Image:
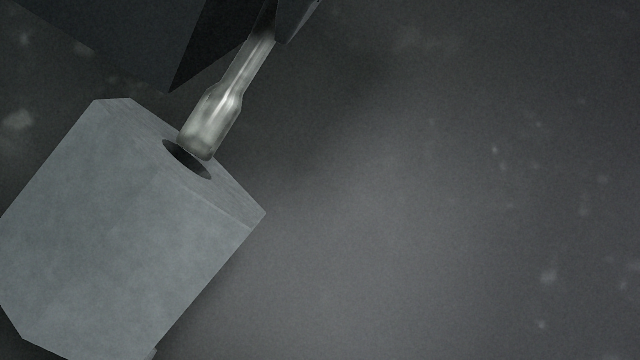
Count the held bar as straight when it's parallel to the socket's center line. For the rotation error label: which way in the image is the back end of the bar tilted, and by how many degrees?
Left, 7°

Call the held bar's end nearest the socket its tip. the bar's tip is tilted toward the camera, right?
yes
